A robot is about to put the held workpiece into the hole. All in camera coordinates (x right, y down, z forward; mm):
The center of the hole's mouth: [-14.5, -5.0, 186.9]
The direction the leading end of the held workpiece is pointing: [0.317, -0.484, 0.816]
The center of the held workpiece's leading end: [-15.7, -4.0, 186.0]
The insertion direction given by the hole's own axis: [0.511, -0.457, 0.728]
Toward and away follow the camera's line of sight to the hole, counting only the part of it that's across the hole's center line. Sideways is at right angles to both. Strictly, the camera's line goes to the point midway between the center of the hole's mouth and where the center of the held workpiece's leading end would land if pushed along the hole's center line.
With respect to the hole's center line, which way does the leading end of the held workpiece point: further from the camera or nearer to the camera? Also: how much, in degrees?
further, 10°
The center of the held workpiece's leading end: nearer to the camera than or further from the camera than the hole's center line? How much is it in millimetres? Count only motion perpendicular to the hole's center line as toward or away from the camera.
further, 0.5 mm
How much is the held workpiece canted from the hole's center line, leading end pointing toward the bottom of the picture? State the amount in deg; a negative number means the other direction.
-8
